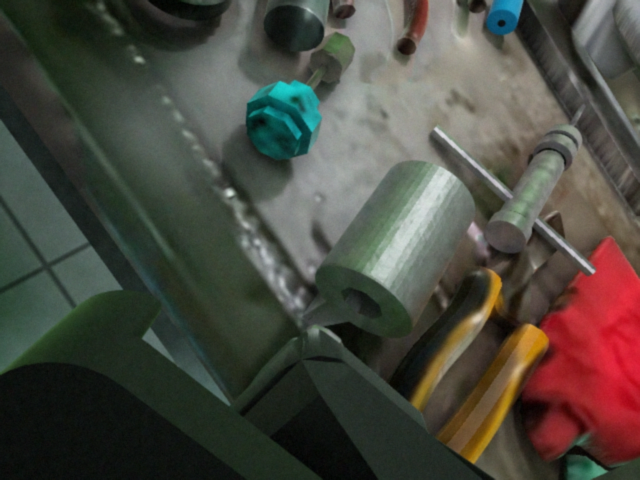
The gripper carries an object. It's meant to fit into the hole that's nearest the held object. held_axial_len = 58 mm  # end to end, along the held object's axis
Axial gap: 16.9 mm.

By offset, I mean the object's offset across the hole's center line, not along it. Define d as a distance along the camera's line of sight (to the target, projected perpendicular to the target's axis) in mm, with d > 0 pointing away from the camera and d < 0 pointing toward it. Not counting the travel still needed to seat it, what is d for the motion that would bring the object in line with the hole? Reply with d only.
4.4
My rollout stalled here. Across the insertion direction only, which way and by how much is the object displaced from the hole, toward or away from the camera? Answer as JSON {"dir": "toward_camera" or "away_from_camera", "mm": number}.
{"dir": "toward_camera", "mm": 4.4}
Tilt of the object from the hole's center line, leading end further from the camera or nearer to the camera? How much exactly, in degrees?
Nearer, 1°
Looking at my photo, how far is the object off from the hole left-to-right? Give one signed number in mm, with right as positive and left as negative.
-3.2 mm
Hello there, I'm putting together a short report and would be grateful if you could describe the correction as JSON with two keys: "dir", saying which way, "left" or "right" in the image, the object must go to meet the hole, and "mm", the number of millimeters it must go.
{"dir": "right", "mm": 3.2}
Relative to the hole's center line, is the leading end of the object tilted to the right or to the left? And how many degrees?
Left, 1°
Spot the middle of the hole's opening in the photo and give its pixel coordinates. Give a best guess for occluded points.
(361, 303)
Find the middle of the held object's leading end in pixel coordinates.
(327, 336)
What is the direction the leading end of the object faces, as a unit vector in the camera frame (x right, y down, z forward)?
[0.52, -0.71, 0.47]
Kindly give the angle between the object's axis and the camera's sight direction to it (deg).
70°
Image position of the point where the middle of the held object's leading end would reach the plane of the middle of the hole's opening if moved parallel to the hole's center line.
(356, 292)
